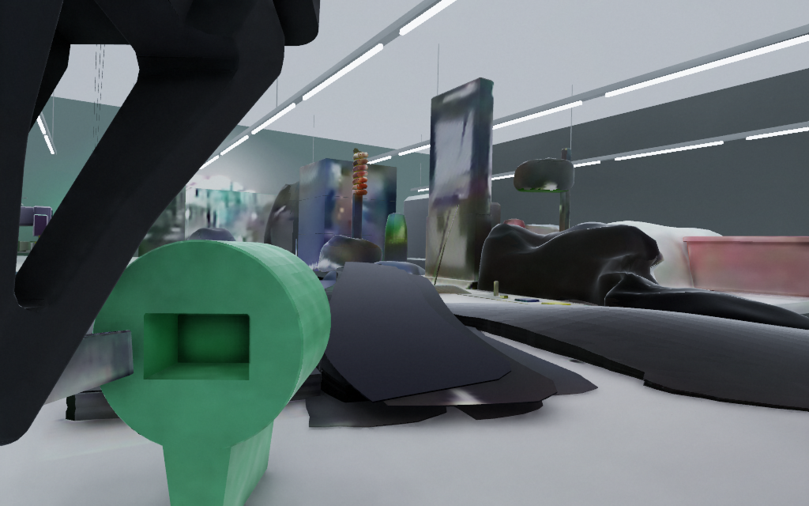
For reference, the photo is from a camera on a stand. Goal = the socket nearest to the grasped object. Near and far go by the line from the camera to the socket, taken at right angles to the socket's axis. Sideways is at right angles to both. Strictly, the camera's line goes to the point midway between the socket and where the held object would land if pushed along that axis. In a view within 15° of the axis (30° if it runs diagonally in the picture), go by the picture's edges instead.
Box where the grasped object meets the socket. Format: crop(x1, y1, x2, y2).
crop(0, 106, 400, 506)
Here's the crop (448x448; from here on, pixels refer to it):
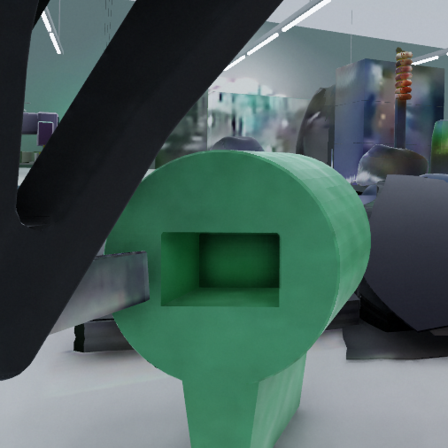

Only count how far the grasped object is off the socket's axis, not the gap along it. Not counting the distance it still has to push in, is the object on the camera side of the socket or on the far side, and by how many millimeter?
On the far side, 12.6 mm.

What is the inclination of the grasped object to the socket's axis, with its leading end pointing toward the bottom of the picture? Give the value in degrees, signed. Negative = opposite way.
4

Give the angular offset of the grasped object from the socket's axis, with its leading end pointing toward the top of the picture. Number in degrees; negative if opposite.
-4

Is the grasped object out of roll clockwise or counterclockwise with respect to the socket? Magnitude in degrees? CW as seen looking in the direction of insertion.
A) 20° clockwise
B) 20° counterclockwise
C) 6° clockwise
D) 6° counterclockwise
D

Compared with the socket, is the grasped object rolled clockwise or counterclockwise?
counterclockwise

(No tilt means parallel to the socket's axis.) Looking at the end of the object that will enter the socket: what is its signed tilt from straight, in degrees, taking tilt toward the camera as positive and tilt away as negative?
-3°

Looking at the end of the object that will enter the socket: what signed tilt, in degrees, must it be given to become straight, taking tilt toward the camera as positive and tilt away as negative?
3°

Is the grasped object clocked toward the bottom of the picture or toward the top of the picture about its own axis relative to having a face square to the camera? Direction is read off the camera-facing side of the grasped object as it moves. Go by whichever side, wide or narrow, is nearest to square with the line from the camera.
down

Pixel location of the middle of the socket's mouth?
[220, 269]

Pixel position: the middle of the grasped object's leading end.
[122, 276]

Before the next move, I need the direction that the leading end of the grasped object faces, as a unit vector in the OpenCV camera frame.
[-0.01, 0.08, 1.00]

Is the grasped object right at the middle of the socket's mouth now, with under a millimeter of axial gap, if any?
no

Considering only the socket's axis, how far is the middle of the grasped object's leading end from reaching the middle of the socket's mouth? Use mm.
7.6 mm

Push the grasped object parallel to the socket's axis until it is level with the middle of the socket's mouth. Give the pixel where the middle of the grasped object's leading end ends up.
[147, 267]

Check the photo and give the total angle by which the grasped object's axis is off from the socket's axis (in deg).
5
